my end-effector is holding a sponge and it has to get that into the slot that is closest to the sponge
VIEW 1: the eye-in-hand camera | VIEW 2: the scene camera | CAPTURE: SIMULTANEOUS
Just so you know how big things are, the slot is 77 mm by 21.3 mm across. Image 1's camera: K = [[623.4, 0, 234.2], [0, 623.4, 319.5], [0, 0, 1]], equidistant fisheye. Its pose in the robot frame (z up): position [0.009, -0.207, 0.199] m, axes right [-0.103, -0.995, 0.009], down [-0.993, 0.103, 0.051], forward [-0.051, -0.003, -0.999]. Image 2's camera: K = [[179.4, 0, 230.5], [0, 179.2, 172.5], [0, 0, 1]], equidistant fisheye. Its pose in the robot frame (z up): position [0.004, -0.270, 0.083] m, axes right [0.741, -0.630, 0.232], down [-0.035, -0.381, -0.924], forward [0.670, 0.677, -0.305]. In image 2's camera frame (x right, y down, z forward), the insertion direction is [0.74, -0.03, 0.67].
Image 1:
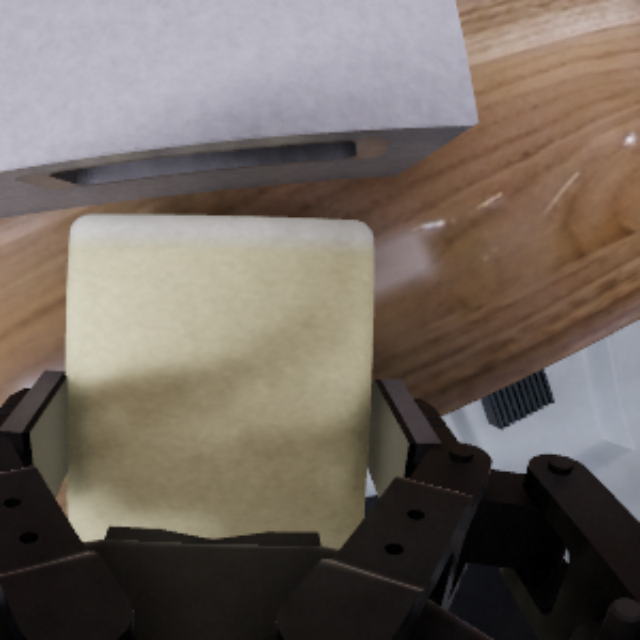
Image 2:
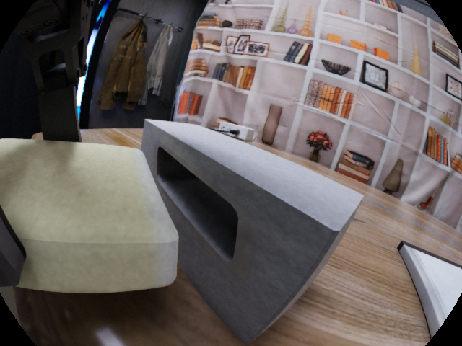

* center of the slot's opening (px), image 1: [209, 162]
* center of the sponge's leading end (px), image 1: [228, 218]
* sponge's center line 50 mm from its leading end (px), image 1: [223, 424]
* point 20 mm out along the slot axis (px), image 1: [217, 241]
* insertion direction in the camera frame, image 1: [-0.10, -0.99, -0.05]
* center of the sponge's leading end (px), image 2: [153, 194]
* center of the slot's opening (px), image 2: [182, 189]
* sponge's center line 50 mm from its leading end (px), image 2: [35, 185]
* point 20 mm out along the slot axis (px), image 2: [139, 193]
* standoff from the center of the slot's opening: 15 mm
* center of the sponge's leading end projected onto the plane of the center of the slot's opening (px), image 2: [185, 191]
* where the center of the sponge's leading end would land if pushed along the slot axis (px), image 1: [221, 160]

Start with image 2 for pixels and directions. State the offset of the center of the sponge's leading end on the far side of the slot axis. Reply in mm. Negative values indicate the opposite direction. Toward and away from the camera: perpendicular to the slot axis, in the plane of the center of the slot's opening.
-3

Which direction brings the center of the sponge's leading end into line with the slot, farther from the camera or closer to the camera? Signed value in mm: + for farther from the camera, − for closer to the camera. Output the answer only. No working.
3

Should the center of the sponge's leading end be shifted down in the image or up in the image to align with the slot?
up

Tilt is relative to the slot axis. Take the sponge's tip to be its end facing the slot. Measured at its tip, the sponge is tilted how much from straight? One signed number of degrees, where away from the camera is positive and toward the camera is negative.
-4°

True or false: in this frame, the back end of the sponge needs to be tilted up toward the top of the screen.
False

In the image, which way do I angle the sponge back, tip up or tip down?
Tip up
